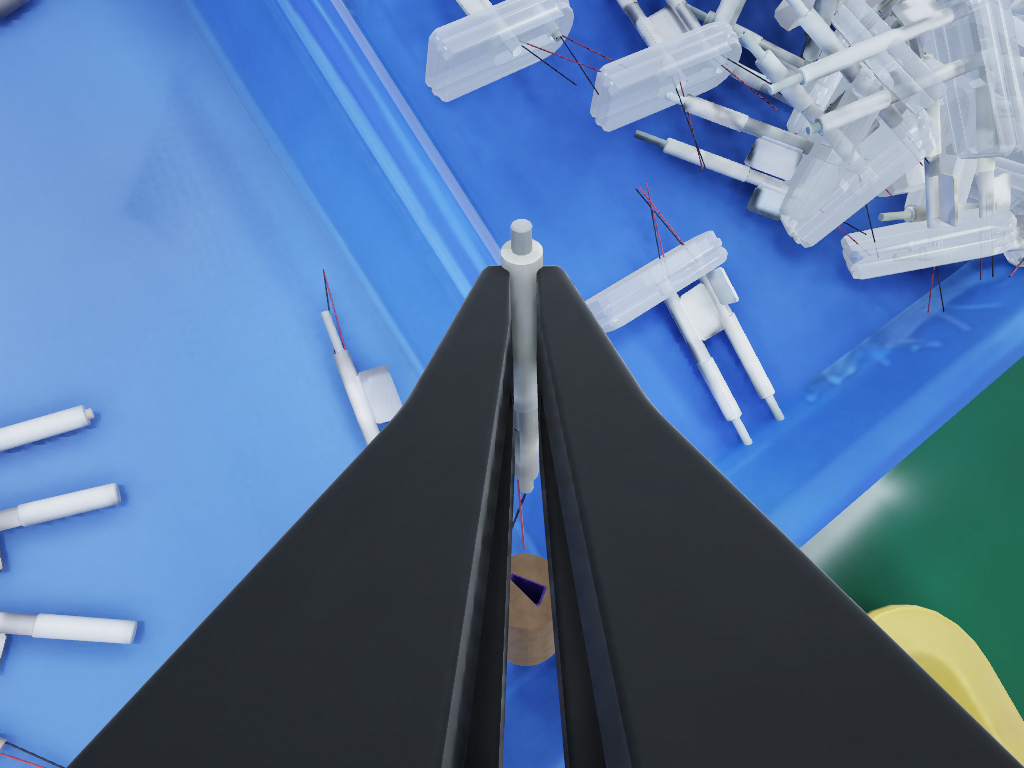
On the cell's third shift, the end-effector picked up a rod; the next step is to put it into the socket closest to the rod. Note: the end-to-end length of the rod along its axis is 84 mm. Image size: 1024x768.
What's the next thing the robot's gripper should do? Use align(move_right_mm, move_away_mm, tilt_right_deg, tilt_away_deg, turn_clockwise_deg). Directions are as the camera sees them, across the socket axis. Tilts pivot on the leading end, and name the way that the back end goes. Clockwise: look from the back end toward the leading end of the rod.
align(1.6, -8.3, 0, 1, 0)
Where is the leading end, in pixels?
(515, 545)
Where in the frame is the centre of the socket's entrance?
(525, 589)
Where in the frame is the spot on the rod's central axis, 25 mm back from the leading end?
(512, 481)
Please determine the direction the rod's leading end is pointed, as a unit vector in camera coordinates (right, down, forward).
[0.03, 0.64, 0.77]
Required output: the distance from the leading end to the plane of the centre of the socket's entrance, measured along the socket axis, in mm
2.8 mm
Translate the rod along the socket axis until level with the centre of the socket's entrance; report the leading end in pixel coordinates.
(515, 552)
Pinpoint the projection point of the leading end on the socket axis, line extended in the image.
(524, 583)
